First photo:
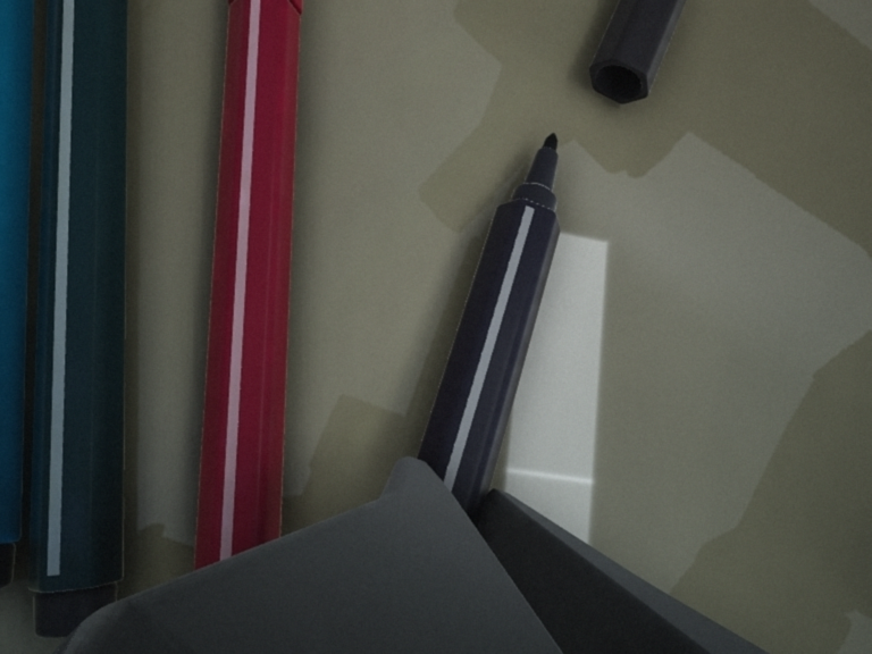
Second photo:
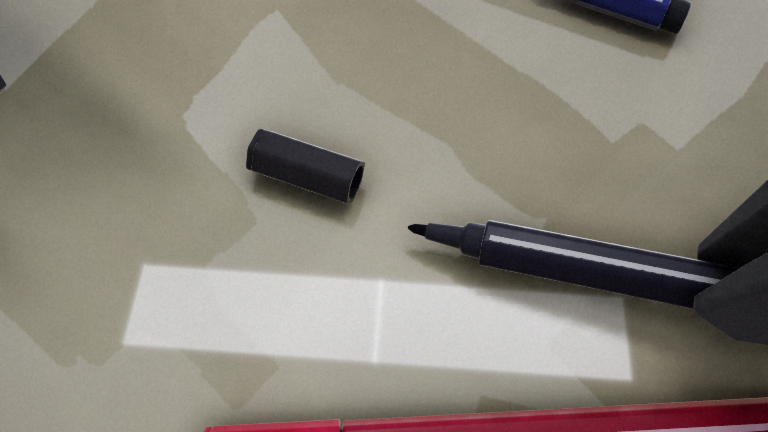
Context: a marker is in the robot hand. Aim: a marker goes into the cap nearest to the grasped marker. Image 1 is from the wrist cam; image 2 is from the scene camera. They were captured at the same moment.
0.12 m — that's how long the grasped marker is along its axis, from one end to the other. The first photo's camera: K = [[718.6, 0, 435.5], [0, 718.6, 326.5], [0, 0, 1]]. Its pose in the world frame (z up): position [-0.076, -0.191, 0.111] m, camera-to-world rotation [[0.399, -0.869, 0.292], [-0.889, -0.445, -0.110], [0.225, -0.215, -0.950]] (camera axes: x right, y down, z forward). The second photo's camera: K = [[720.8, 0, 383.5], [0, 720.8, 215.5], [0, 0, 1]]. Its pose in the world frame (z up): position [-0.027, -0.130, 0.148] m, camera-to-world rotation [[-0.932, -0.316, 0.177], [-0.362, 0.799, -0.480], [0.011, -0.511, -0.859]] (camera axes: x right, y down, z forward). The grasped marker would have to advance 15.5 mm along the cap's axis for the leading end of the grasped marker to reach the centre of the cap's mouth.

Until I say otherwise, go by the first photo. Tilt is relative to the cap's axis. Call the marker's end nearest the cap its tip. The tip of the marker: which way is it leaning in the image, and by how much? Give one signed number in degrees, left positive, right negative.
6°
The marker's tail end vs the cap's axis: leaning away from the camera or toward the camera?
toward
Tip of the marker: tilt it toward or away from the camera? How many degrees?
Toward, 5°
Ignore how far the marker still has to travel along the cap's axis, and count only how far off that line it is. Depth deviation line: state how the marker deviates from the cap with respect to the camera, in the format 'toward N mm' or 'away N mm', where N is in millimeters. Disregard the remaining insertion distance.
toward 1.4 mm
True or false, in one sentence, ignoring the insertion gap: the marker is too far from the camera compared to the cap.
False, it is not too far from the camera.
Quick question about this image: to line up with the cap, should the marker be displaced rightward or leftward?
It should be displaced rightward.
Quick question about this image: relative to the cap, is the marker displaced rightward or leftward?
It's displaced leftward.
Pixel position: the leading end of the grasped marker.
(553, 133)
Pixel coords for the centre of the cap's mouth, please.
(618, 82)
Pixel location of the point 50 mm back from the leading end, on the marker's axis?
(474, 403)
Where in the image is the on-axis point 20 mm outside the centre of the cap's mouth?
(579, 173)
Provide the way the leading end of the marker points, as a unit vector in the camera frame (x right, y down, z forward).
[0.29, -0.88, 0.38]
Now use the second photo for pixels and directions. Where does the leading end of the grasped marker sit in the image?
(407, 227)
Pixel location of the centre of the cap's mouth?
(356, 182)
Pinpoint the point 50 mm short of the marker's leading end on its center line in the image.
(635, 272)
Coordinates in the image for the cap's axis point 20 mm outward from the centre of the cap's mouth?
(436, 209)
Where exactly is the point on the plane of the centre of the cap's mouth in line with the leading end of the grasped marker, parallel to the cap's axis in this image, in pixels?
(344, 205)
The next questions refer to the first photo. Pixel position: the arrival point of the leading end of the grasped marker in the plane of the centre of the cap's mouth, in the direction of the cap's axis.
(584, 63)
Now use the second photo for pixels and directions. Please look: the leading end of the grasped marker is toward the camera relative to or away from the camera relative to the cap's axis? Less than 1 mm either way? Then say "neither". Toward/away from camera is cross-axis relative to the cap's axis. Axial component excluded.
toward
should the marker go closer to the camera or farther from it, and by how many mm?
farther from the camera, 3.5 mm
